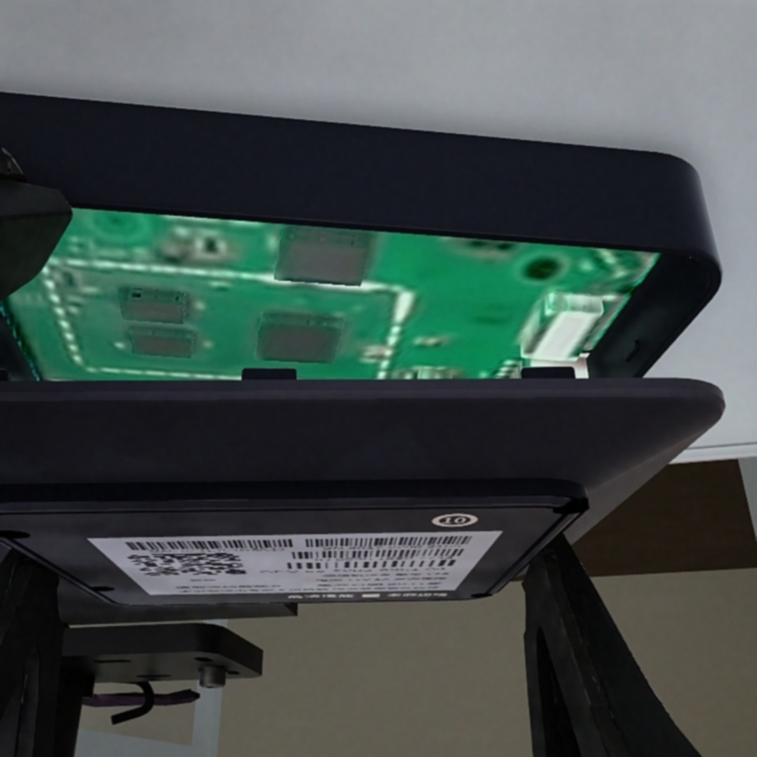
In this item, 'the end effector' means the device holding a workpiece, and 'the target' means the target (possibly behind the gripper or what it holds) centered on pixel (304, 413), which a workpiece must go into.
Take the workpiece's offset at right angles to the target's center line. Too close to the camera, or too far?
Too close.

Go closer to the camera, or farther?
Farther.

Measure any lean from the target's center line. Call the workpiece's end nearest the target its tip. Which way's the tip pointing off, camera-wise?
Toward the camera.

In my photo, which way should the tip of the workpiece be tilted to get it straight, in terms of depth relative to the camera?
Away from the camera

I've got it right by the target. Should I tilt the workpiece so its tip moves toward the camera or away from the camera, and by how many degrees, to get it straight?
Tip away from the camera, 3.8°

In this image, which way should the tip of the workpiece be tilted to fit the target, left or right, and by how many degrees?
Right, 1.5 degrees

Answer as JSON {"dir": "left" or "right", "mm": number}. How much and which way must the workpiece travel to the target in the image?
{"dir": "right", "mm": 1}

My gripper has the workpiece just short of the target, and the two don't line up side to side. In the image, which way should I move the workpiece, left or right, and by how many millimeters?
Right, 1 mm

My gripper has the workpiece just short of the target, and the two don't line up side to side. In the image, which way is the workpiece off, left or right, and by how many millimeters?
Left, 1 mm
